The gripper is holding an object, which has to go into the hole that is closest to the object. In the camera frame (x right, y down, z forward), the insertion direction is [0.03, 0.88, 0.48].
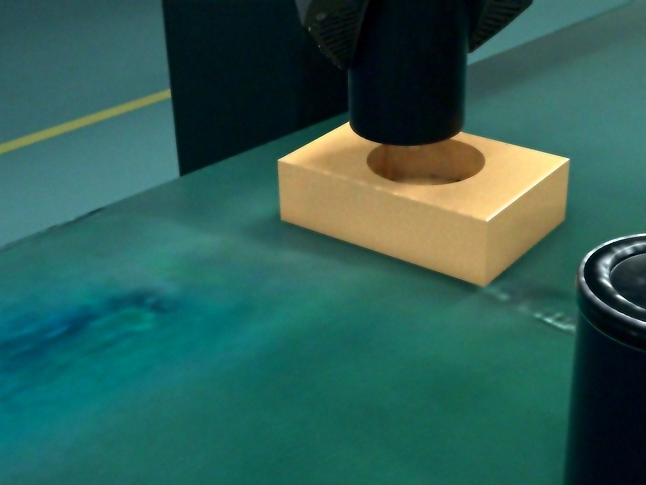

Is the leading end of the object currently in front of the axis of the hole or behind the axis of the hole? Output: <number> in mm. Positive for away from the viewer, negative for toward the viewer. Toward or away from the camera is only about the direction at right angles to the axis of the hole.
+4.7
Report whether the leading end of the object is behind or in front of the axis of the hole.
behind
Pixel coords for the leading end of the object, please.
(407, 122)
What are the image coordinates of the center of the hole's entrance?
(425, 159)
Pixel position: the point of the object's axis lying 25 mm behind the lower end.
(407, 77)
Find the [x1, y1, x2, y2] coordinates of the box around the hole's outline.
[366, 136, 485, 185]
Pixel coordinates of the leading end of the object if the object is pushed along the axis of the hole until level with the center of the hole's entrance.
(406, 156)
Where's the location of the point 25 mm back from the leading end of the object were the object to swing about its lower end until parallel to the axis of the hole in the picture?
(407, 77)
